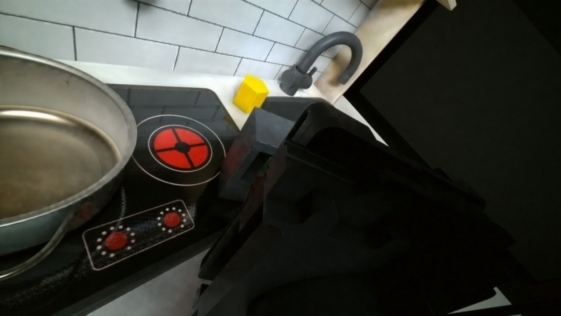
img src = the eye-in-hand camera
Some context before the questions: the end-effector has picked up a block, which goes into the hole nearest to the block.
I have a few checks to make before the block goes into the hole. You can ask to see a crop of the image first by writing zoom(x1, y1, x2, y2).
zoom(220, 120, 340, 240)
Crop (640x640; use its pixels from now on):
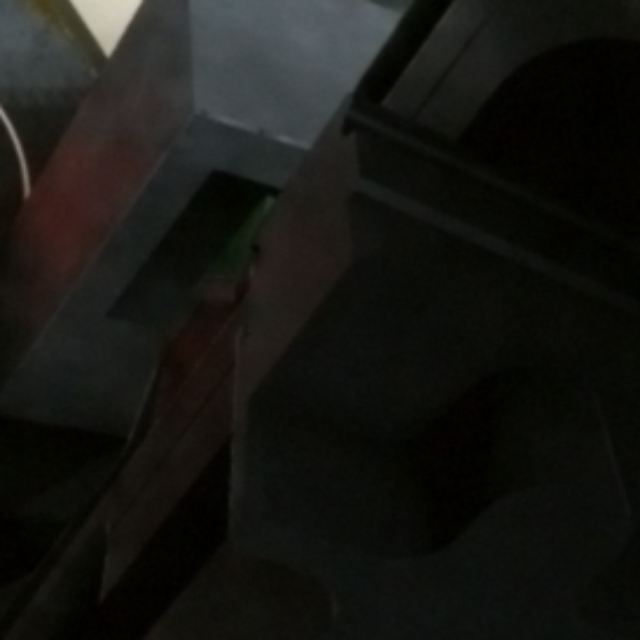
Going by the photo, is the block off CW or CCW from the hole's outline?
It's off 3° CCW.
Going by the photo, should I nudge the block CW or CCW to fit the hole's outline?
Nudge it 3° CW.
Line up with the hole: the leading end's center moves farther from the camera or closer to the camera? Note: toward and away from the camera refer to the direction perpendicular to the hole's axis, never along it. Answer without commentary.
farther
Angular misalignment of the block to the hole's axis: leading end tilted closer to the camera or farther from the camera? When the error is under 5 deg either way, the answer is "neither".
neither
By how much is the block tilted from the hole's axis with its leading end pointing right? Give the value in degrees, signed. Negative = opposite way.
11
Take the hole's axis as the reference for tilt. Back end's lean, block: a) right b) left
b
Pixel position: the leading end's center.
(288, 294)
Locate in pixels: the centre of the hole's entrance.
(234, 268)
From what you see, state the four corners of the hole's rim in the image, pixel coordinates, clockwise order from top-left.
(213, 168), (373, 216), (252, 349), (104, 316)
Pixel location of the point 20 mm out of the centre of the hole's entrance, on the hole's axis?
(242, 376)
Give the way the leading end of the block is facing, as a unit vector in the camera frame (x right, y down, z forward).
[0.09, -0.76, 0.65]
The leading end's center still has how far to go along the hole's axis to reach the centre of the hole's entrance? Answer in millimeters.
6.8 mm
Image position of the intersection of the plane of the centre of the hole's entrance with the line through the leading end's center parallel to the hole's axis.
(284, 259)
